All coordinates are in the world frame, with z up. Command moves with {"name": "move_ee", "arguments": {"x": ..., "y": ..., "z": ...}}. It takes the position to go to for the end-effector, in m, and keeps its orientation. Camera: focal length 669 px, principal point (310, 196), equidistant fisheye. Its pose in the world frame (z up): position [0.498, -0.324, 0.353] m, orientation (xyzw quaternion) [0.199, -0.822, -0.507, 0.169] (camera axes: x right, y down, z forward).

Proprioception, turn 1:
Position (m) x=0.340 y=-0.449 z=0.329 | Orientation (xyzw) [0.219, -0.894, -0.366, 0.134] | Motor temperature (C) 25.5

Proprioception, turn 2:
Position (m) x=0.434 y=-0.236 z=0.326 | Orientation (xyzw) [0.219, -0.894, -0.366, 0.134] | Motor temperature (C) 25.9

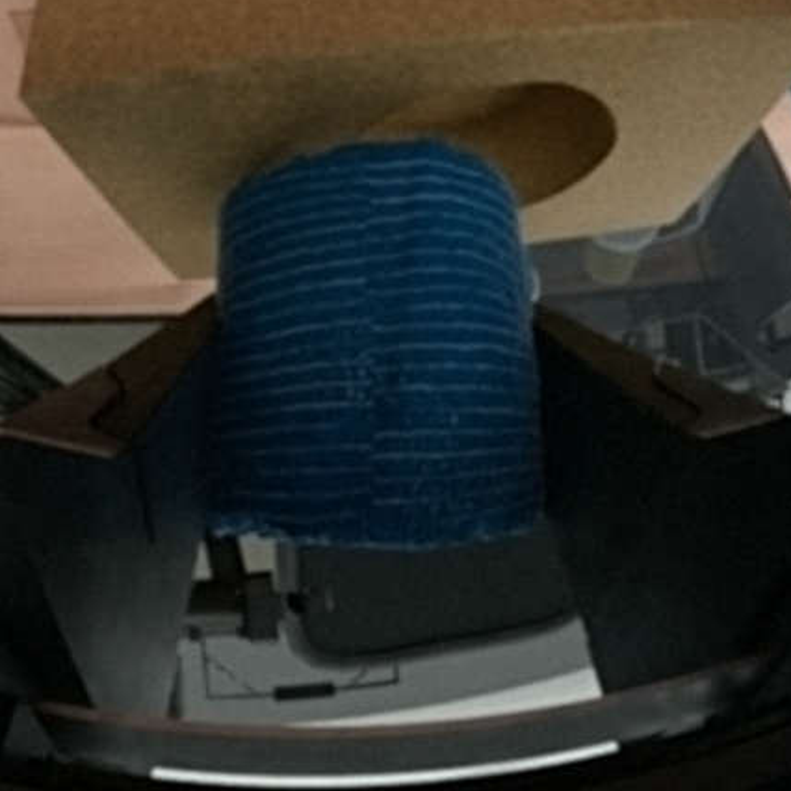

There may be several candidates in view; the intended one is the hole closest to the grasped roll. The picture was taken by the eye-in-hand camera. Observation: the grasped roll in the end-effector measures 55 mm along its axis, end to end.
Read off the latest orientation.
[0.219, -0.894, -0.366, 0.134]
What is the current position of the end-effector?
x=0.434 y=-0.236 z=0.326
